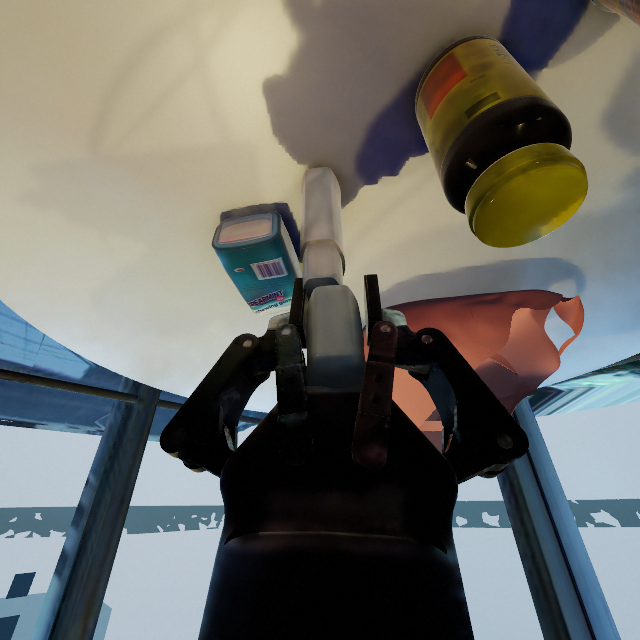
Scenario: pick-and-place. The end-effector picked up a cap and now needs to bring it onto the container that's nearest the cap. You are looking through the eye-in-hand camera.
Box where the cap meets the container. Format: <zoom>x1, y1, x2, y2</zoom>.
<zoom>290, 230, 460, 400</zoom>
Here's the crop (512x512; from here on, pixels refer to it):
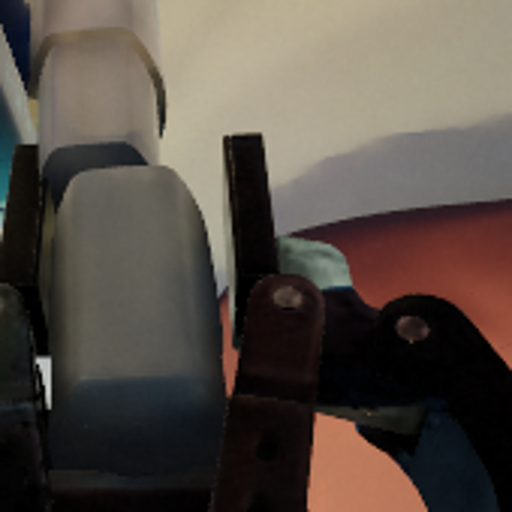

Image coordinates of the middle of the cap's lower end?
[131, 257]

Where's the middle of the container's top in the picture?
[101, 210]

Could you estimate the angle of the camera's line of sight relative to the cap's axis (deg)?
47°

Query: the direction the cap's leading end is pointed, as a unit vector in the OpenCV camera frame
[-0.01, -0.75, 0.67]

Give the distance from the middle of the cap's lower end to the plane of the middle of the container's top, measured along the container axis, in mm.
12.5 mm

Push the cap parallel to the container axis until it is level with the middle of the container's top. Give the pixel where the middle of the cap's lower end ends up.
[128, 202]

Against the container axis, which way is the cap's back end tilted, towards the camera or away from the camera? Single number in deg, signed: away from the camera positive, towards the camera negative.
-10

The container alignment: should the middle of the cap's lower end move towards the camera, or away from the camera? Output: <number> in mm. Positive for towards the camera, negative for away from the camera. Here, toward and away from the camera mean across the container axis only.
-2.2

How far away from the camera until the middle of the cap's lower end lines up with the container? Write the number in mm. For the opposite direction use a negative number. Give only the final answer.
+2.2
